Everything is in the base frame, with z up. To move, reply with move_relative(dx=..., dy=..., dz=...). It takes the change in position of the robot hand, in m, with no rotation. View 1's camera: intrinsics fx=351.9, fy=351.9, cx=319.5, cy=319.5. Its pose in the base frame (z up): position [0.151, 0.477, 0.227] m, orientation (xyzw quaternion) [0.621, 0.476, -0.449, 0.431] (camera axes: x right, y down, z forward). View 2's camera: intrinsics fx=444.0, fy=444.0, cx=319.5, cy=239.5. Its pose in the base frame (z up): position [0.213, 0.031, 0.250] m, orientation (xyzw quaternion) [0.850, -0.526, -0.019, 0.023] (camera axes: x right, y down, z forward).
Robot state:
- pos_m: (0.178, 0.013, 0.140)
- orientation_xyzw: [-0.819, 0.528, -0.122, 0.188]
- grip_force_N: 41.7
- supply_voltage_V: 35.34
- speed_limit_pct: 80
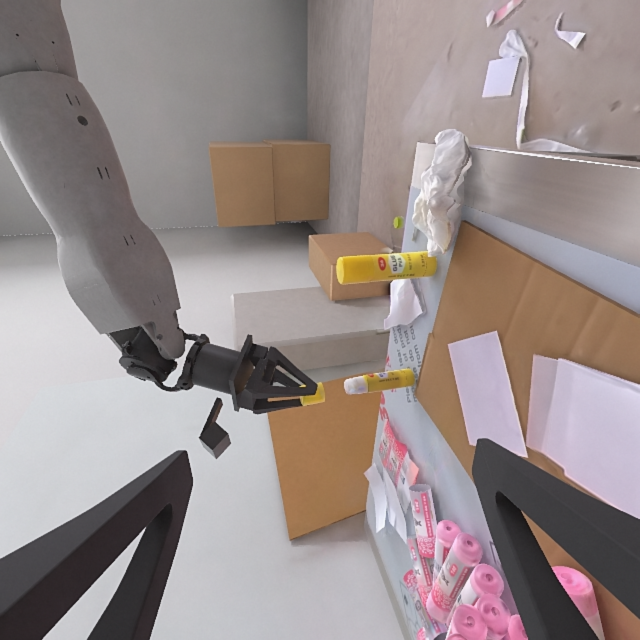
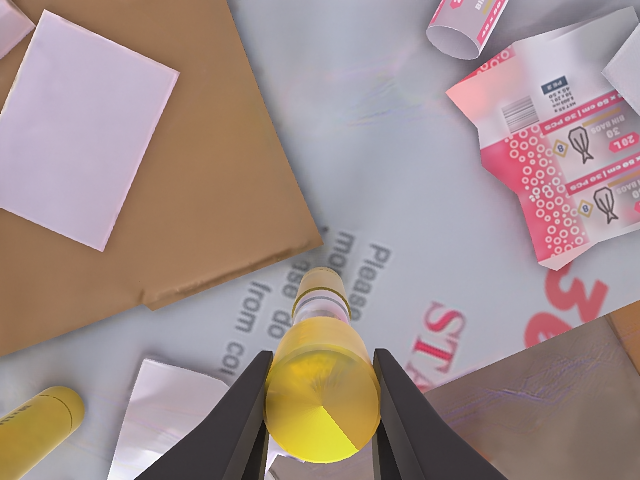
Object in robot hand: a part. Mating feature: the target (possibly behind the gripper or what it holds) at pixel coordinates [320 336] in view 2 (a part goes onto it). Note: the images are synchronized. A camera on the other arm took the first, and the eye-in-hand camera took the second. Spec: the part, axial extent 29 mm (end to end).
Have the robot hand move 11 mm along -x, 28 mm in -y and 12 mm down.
move_relative(dx=-0.011, dy=-0.028, dz=-0.012)
